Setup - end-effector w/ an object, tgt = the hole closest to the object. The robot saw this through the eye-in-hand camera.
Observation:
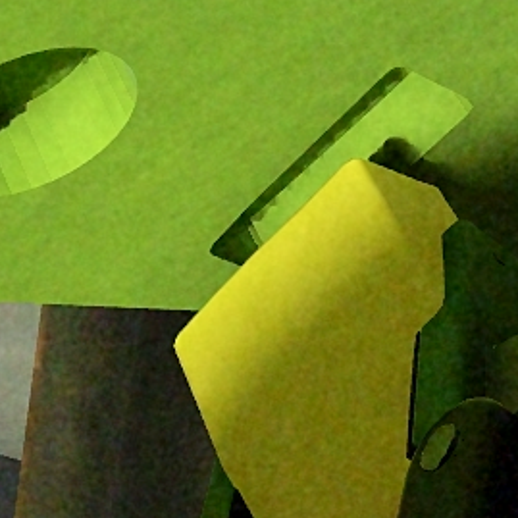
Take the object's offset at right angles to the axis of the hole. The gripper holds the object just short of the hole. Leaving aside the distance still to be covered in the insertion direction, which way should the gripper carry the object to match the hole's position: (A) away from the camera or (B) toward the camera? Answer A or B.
A

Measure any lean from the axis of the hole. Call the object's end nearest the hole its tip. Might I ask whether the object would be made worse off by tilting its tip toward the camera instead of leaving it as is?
No

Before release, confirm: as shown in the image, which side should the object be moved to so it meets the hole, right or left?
Right

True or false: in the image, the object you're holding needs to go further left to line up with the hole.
False

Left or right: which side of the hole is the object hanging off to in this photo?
left
